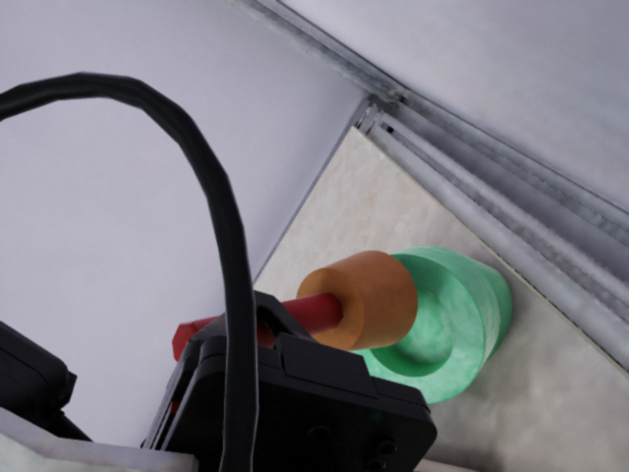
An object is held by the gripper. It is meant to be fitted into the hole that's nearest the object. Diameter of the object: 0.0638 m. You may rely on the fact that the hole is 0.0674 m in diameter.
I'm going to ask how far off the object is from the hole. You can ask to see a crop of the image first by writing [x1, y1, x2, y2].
[250, 90, 590, 430]
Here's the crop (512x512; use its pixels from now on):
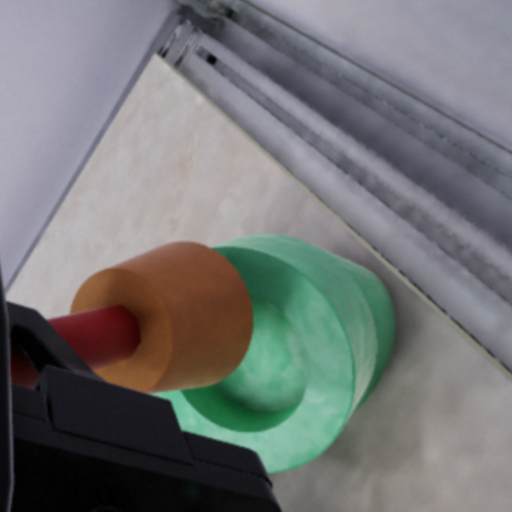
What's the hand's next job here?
Tilt the object's rear end 5° right and 5° toward the bottom of the picture, pivoting on its leading end. Shift the object 0.0141 m right and 0.0261 m toward the bottom of the picture. Then guide it straight in.
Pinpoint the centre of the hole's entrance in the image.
(234, 361)
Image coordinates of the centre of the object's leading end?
(185, 313)
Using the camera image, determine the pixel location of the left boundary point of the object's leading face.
(125, 303)
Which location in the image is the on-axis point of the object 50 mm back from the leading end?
(120, 331)
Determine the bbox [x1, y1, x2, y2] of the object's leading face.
[125, 241, 253, 386]
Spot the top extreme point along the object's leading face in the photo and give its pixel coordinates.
(189, 241)
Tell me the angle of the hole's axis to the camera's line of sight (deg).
27°
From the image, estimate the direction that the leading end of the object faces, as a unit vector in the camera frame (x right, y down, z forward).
[0.59, -0.02, 0.80]
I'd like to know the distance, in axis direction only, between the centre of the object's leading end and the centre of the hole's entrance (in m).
0.0249 m
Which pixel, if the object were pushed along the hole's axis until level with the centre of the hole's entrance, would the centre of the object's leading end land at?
(207, 302)
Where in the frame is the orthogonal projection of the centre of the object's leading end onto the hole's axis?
(214, 377)
